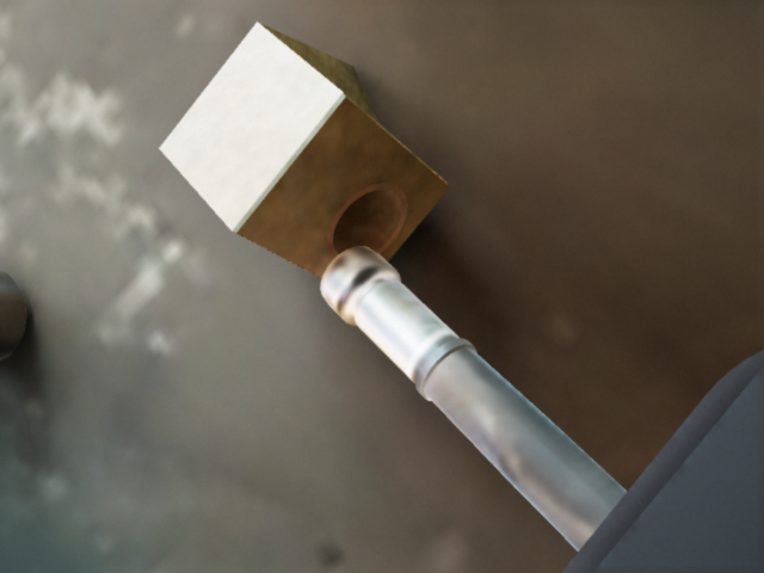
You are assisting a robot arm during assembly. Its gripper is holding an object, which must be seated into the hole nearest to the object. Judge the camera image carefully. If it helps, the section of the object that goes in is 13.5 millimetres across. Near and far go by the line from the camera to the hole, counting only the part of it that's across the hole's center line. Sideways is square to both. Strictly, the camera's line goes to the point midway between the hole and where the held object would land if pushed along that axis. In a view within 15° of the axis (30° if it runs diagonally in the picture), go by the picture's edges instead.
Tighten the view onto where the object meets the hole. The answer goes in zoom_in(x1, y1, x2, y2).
zoom_in(240, 90, 550, 400)
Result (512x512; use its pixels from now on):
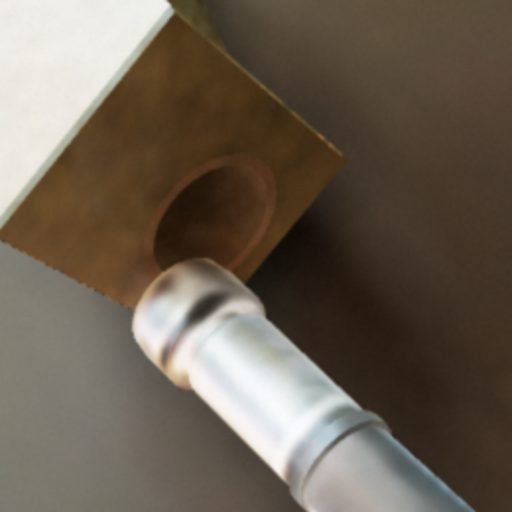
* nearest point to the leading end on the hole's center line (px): [217, 230]
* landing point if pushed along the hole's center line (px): [168, 293]
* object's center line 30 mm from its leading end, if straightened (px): [334, 464]
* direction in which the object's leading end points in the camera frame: [-0.59, -0.56, 0.58]
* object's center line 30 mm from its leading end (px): [338, 459]
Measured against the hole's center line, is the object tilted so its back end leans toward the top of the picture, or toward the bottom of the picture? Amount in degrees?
up, 1°
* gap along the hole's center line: 1.3 mm
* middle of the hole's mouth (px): [211, 224]
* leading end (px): [174, 300]
